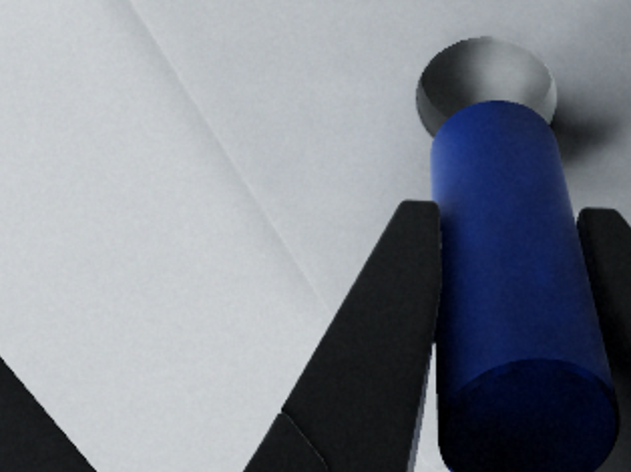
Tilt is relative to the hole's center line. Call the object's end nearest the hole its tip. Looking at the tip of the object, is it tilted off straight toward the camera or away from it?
Away
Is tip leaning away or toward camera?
away
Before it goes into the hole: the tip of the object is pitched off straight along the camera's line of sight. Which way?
Away from the lens
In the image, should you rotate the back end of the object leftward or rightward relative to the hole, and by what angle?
Leftward, 3°
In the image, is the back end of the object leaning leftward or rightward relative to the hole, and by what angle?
Rightward, 3°
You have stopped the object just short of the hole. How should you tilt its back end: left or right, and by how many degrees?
Left, 3°
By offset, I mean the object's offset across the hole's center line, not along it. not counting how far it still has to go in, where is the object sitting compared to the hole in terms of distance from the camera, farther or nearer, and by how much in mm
farther, 6.7 mm
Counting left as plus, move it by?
0.9 mm
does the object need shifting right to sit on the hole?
no
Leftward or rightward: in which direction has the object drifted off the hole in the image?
Rightward
